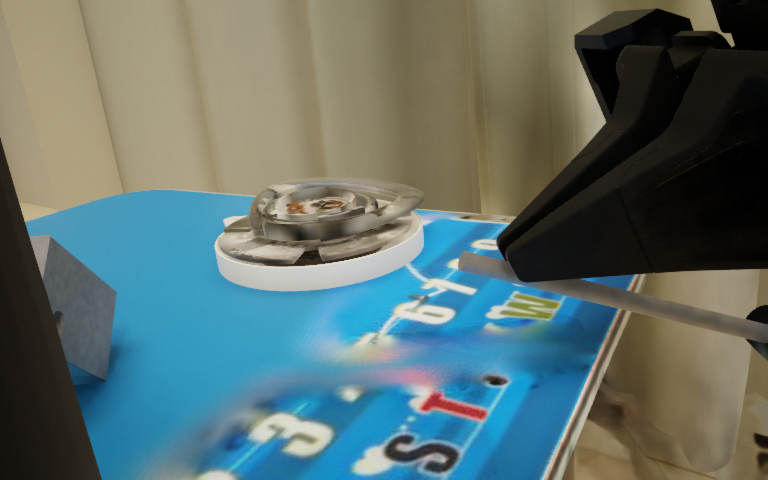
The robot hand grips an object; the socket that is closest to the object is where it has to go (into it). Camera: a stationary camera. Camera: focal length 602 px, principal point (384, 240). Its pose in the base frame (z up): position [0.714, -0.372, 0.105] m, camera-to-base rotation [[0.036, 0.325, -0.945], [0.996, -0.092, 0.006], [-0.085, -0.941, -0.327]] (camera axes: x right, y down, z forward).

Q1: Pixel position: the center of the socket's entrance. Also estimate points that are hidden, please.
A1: (58, 322)
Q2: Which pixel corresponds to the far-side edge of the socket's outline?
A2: (64, 321)
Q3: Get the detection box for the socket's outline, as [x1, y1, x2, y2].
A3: [52, 310, 64, 334]
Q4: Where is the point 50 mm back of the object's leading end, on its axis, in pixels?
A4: (612, 296)
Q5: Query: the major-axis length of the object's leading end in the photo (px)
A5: 21 px
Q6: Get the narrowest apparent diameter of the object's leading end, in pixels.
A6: 6 px
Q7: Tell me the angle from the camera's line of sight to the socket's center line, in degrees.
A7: 62 degrees
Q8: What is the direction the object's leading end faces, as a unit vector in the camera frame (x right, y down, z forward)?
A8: [-0.96, -0.23, -0.17]
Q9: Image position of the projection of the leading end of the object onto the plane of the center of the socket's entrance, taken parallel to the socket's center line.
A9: (49, 298)
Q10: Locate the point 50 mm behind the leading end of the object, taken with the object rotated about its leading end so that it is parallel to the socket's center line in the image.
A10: (629, 245)
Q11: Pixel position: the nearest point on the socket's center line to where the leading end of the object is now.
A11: (461, 284)
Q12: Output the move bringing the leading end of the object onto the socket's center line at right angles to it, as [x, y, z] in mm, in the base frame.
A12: [-0.9, 0.0, -8.2]
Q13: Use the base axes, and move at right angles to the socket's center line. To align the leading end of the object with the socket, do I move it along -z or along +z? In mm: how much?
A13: -z, 8 mm
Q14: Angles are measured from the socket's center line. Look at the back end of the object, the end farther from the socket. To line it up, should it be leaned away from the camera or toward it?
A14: Toward it
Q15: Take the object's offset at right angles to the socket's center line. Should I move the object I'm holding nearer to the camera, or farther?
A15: I should move it farther.
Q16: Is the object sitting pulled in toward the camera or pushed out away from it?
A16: Pulled in toward the camera, 4 mm.
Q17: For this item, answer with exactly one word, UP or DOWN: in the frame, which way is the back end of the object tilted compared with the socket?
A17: DOWN
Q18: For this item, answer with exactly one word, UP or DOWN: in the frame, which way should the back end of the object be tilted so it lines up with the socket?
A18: UP
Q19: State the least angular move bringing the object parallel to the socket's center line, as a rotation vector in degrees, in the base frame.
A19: [21, 0, -3]
